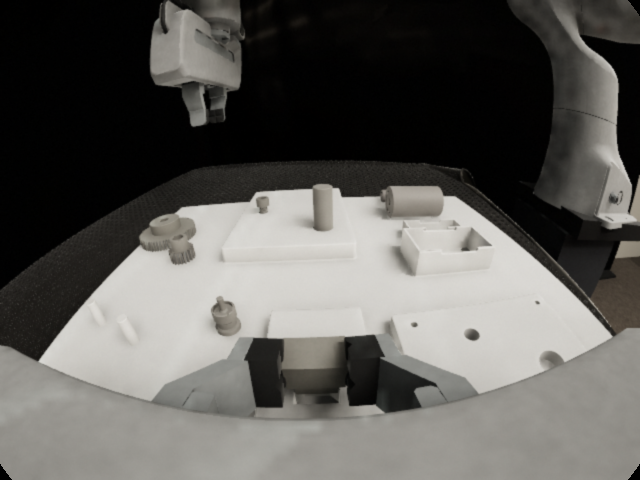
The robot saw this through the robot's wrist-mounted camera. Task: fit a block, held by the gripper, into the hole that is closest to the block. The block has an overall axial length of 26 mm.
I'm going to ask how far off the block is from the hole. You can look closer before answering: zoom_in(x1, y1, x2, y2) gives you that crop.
zoom_in(270, 310, 370, 410)
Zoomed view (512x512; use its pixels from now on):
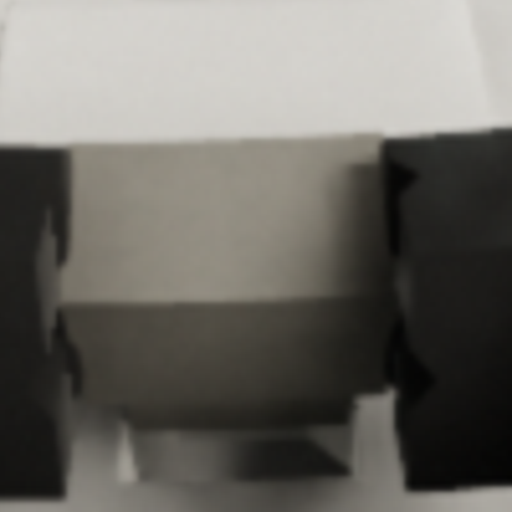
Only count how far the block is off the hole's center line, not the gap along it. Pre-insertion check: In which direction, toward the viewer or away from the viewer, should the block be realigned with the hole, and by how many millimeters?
Toward the viewer, 2 mm
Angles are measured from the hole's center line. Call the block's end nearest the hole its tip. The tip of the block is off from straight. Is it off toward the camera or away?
away
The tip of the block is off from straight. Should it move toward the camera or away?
toward
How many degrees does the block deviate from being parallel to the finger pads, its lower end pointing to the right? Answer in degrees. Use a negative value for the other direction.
0
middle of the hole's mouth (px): x=238, y=427
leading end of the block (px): x=238, y=384
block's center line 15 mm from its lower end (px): x=232, y=296
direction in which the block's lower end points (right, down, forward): [0.02, 0.82, 0.57]
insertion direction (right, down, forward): [0.03, 0.89, 0.45]
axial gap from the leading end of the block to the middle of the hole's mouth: 4 mm
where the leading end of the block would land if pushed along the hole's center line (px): x=240, y=411
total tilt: 8°
